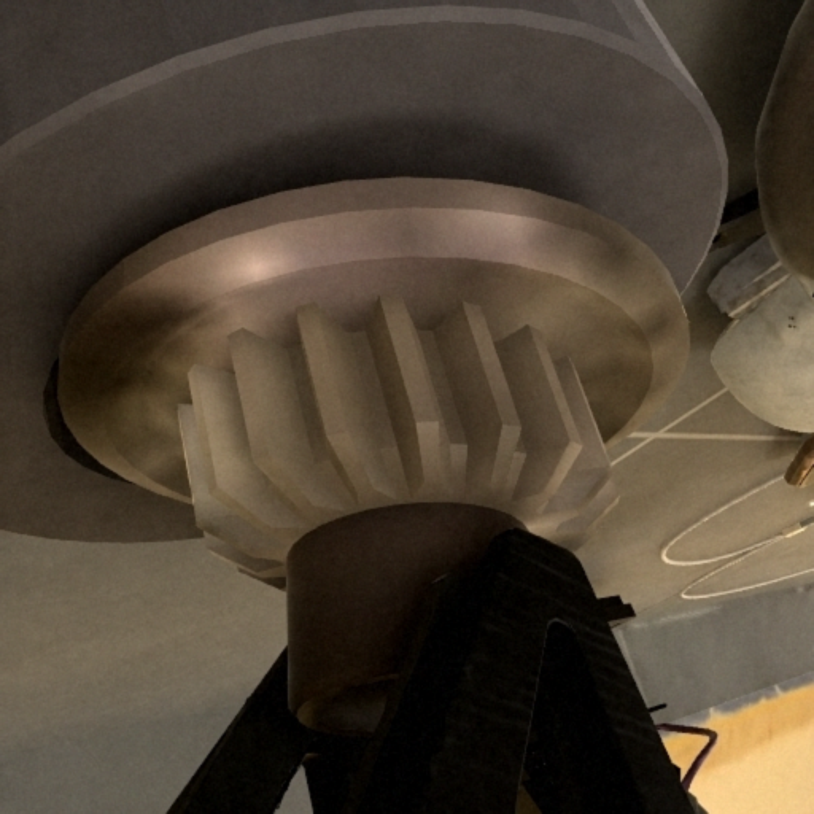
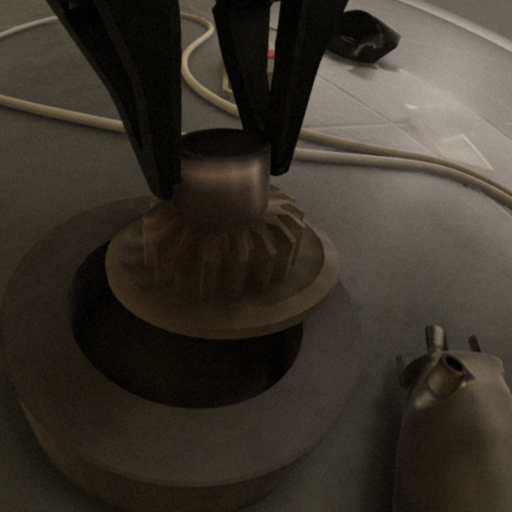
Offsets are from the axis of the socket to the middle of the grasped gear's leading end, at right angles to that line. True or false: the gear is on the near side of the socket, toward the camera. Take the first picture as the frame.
True

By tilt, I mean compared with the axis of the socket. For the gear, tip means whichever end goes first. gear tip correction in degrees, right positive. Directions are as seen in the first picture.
-12

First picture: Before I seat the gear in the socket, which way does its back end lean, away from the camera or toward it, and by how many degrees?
Toward the camera, by 5 degrees.

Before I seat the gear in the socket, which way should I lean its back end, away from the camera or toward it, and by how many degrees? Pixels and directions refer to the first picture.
Away from the camera, by 5 degrees.

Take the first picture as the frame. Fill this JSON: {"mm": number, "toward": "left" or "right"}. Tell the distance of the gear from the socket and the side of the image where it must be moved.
{"mm": 6, "toward": "left"}

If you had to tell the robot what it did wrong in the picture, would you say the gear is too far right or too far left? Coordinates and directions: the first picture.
I'd say it's too far right.
